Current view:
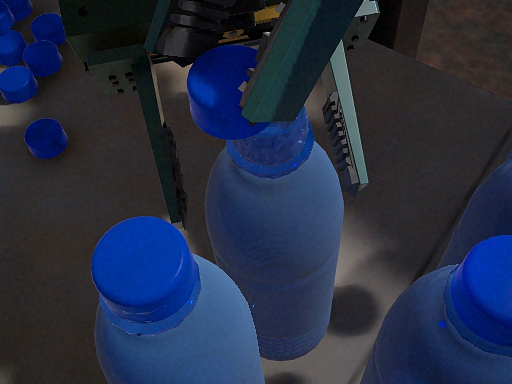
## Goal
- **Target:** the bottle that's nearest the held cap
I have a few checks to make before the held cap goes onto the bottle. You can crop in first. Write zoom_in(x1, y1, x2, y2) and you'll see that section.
zoom_in(140, 10, 370, 240)
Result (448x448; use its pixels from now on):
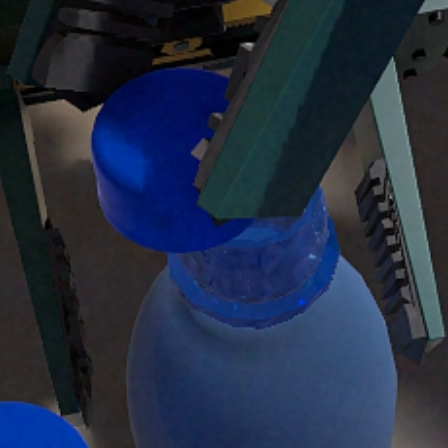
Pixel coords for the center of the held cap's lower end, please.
(184, 183)
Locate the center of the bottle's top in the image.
(248, 191)
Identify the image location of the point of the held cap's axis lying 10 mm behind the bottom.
(179, 142)
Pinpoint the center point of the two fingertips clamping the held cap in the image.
(157, 138)
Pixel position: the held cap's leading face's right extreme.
(270, 175)
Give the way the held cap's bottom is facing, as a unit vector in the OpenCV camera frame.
[0.06, 0.53, 0.84]
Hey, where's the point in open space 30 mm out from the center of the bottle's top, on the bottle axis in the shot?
(239, 58)
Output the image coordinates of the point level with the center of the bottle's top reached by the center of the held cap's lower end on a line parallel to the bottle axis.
(185, 191)
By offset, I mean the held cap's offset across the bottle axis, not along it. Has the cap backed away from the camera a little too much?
Yes
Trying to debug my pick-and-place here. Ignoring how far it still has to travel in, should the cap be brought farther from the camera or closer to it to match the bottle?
Closer
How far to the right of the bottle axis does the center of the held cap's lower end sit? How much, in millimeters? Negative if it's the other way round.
-10.6
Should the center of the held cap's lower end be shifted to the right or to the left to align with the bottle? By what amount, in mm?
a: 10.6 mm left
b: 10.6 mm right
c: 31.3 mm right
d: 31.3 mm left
b
